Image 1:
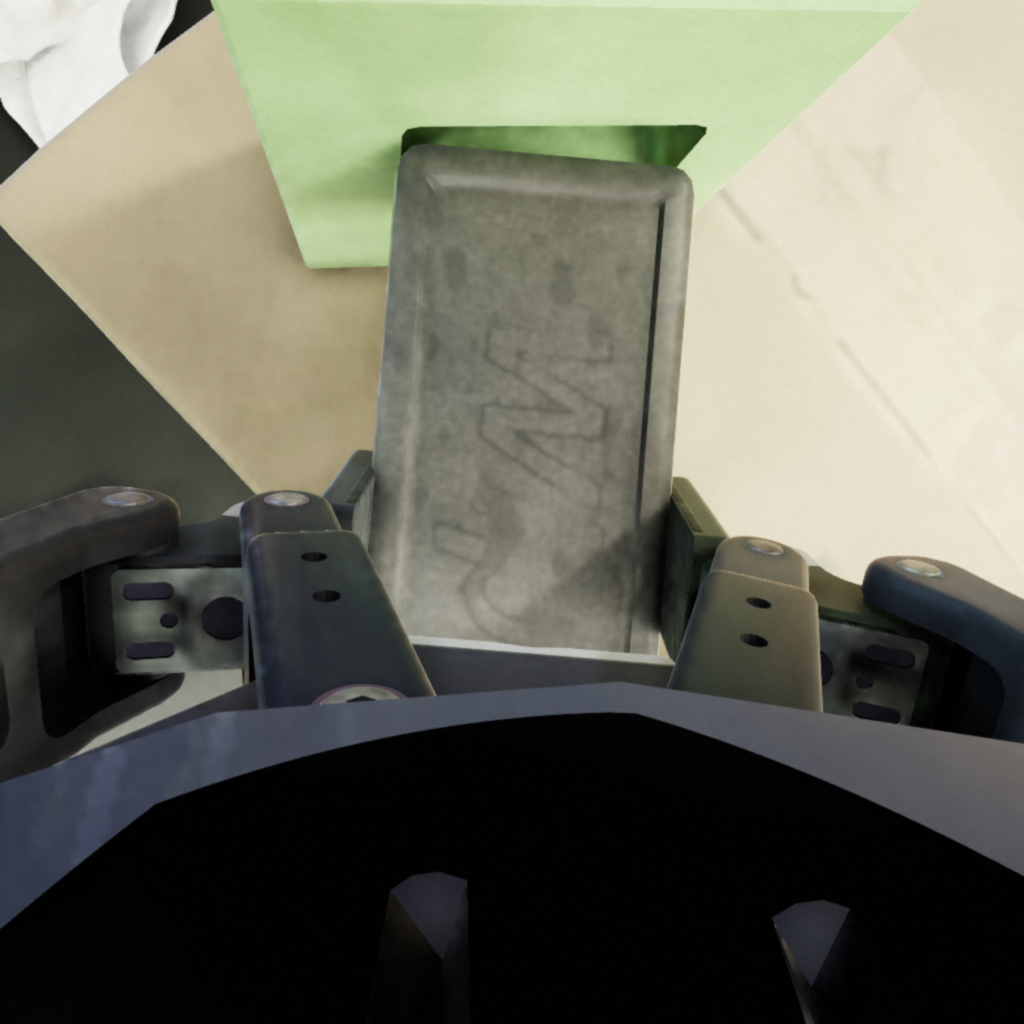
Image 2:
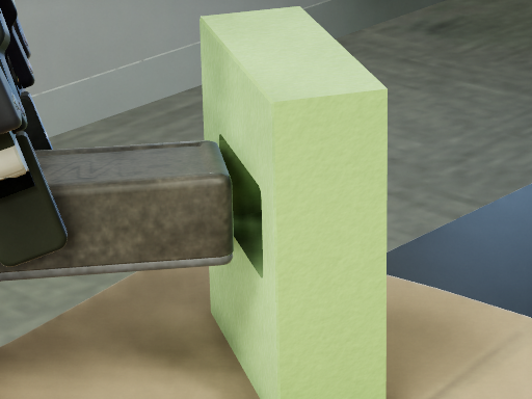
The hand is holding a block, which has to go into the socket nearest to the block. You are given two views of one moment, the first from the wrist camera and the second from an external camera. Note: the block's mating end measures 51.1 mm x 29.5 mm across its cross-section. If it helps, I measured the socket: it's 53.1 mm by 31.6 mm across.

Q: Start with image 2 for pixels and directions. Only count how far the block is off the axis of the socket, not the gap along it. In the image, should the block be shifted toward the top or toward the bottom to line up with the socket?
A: Toward the bottom
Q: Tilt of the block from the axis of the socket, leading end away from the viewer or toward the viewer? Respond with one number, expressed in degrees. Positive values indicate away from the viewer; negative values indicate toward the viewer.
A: -8
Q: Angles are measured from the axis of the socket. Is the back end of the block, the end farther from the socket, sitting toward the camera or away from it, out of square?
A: Away from it
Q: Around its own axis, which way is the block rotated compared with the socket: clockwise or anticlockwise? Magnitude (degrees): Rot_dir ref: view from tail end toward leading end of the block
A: 7 degrees anticlockwise
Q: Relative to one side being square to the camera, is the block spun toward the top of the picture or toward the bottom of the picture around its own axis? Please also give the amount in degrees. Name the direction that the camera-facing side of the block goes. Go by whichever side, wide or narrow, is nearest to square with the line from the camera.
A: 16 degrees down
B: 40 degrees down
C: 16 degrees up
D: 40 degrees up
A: A
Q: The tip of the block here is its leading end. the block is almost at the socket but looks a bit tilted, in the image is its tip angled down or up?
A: its tip is angled down.
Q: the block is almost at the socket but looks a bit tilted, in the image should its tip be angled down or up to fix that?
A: its tip should be angled up.
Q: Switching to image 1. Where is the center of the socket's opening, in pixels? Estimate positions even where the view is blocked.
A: (544, 165)
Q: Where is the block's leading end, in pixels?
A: (543, 183)
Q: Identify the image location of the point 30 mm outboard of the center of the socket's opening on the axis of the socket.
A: (556, 327)
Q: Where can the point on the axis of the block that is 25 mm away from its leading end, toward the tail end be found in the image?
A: (533, 319)
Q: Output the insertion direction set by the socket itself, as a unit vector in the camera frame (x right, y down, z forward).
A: [-0.08, -1.00, -0.03]
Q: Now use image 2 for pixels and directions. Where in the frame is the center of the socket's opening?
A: (240, 204)
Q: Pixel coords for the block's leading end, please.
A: (227, 199)
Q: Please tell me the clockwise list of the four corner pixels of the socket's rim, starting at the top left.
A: (218, 131), (261, 188), (263, 281), (221, 217)
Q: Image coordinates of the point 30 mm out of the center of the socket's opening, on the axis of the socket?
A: (149, 215)
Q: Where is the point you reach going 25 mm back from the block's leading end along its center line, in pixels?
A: (150, 204)
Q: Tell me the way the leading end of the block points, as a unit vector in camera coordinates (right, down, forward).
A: [0.99, -0.06, 0.10]
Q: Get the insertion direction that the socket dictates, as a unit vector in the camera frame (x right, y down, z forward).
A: [0.96, -0.12, 0.24]
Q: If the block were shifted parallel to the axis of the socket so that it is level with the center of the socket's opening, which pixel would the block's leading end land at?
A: (239, 198)
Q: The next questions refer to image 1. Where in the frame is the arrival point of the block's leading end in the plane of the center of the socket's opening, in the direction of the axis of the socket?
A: (542, 161)
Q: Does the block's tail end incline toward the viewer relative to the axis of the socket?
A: yes
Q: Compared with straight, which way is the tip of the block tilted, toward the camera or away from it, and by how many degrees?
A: Away from the camera, 2°
